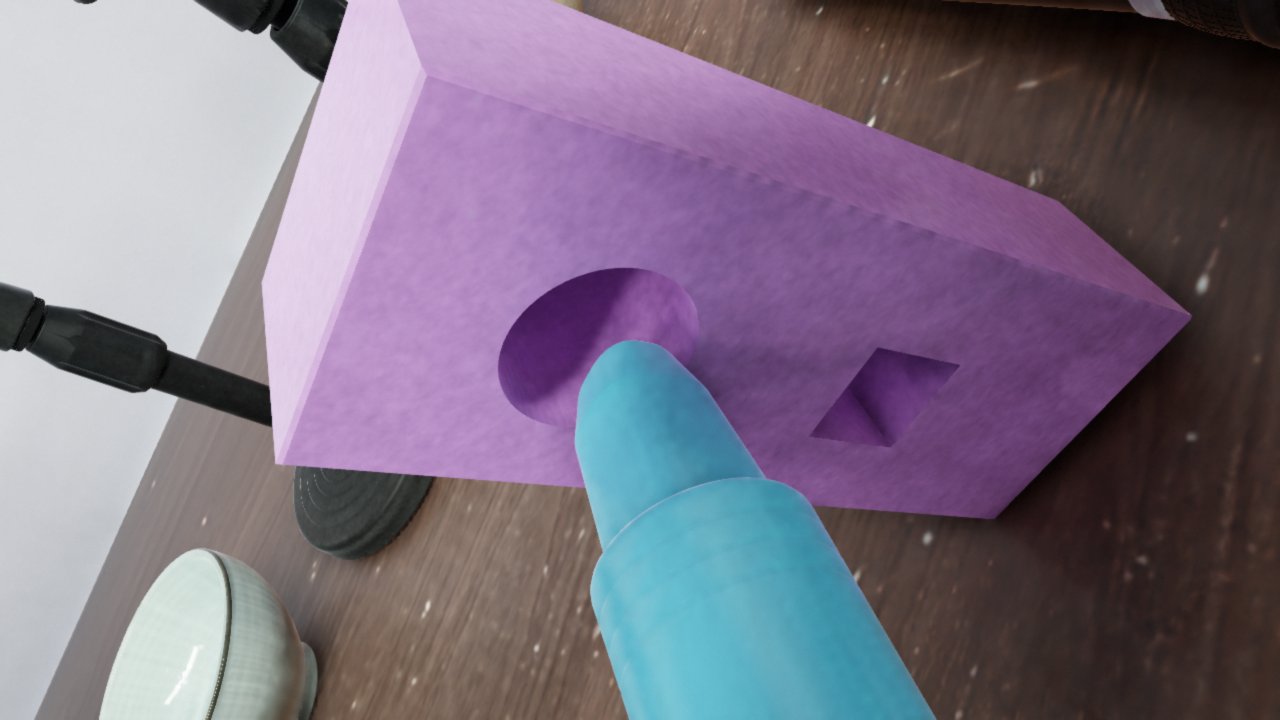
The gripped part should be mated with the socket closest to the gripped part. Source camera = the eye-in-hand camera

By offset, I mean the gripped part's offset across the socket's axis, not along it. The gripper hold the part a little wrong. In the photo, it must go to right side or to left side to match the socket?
Left side
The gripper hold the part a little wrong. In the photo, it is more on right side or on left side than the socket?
Right side
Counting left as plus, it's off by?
-1.5 mm
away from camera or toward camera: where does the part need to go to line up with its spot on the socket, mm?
toward camera, 6.2 mm
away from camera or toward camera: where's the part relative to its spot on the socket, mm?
away from camera, 6.2 mm
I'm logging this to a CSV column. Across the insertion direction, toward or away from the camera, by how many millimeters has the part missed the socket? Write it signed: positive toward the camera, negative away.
-6.2
